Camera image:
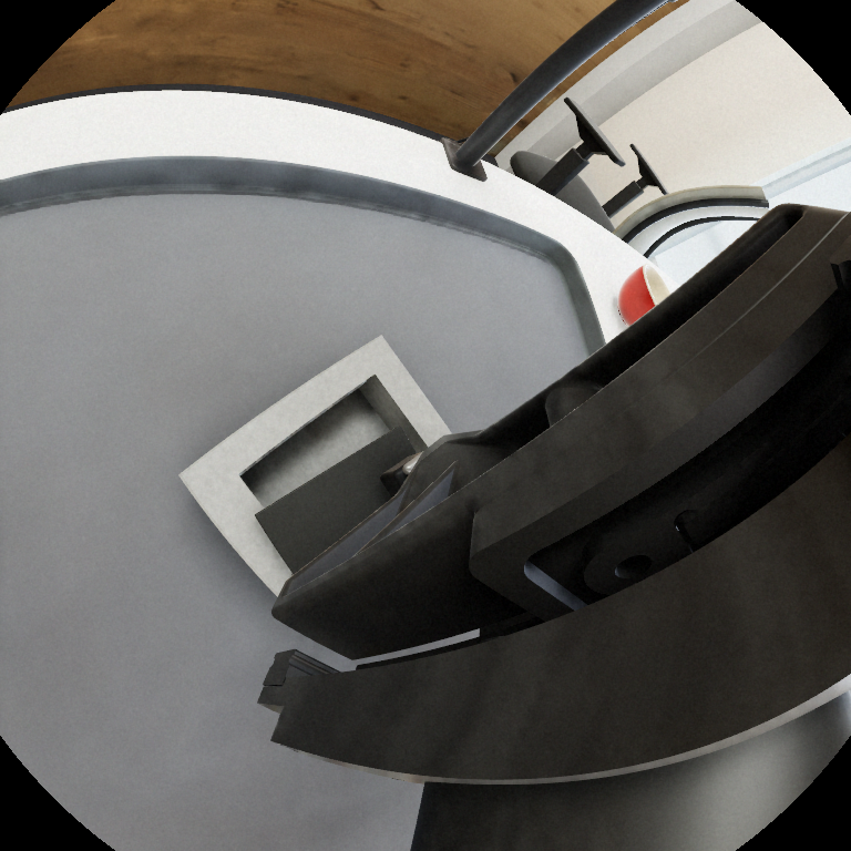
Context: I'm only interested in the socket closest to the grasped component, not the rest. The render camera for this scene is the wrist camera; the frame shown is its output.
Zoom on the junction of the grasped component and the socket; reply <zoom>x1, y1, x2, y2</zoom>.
<zoom>100, 280, 560, 740</zoom>
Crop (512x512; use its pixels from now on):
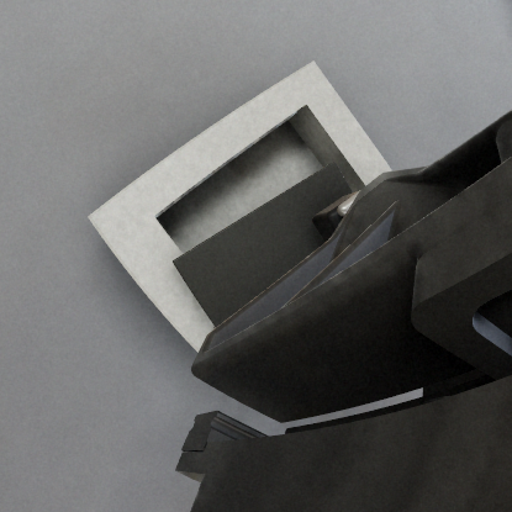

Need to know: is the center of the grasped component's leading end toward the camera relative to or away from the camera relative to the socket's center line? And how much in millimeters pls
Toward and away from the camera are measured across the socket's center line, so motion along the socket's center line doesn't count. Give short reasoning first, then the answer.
Leading end at (302, 279), socket at (286, 222)
Gap along the axis ≈ 3.2 mm
Pushed straight in, it lands at (299, 278)
Its miss has a component of 11.3 px away from the camera
Scale that way ≈ 2.57 px/mm
Offset = 11.3 / 2.57 = 4.4 mm
So: 4.4 mm away

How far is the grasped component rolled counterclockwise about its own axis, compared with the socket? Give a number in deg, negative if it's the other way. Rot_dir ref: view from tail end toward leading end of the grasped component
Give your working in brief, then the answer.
Across its leading end, its midline runs from (257, 207) to (345, 342)
Matched to the socket, that would run from (249, 213) to (352, 335)
So it's rolled about 8° clockwise
So: -8
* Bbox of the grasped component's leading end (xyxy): [171, 161, 407, 401]
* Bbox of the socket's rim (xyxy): [154, 104, 394, 351]
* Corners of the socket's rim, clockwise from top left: (154, 216), (306, 104), (394, 224), (268, 351)
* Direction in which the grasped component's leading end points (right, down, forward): [-0.51, 0.23, 0.83]
